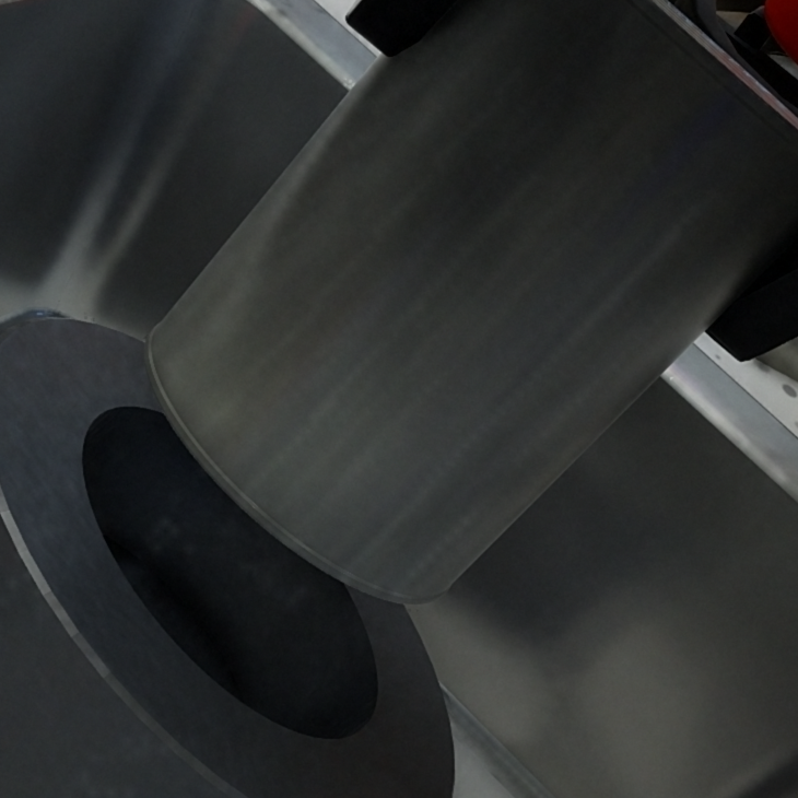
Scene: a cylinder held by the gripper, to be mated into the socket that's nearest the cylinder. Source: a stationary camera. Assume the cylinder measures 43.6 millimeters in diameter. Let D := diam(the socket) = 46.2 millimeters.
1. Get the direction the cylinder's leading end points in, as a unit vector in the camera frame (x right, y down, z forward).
[-0.61, 0.69, 0.39]

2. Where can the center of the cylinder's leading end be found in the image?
(300, 459)

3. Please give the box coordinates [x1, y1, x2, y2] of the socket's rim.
[82, 406, 377, 737]

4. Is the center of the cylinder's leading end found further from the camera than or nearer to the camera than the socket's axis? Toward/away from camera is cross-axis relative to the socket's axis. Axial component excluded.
Further

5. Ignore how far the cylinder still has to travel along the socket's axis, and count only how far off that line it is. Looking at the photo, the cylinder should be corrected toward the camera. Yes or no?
Yes

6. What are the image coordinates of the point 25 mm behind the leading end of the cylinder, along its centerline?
(449, 294)

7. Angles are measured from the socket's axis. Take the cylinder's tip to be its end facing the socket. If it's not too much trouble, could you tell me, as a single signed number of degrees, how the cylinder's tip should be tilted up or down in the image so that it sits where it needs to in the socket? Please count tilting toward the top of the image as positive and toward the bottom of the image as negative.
+6.6°

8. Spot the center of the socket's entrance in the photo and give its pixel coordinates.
(237, 565)

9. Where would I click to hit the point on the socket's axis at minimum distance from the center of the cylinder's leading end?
(320, 494)

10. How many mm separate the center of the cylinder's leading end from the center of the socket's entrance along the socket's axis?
13.3 mm

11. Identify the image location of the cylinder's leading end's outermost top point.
(158, 326)

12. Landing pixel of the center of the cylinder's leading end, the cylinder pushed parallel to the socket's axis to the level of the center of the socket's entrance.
(217, 530)
